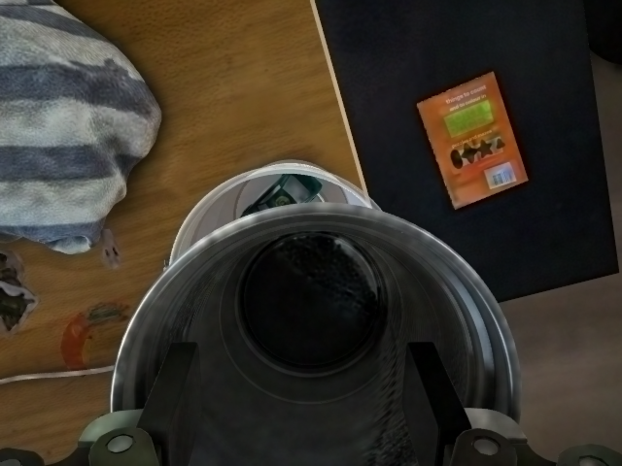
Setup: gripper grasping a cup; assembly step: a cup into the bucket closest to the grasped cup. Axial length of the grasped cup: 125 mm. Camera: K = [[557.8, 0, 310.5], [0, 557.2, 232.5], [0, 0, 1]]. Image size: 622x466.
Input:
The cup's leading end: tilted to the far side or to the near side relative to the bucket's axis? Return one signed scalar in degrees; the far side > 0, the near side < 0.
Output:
+10
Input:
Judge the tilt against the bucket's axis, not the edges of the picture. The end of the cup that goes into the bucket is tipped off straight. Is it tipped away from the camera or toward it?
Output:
away
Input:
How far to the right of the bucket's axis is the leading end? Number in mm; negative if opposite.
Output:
+11.2
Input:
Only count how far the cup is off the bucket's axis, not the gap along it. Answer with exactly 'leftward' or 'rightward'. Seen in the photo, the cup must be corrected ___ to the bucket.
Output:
leftward
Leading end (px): (310, 298)
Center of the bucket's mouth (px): (286, 284)
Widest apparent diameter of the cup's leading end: 140 px
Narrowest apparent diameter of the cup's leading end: 136 px
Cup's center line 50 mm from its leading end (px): (313, 326)
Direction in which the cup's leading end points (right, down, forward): [-0.02, -0.09, 1.00]
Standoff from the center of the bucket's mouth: 18.3 mm
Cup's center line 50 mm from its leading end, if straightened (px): (311, 348)
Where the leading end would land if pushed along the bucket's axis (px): (309, 284)
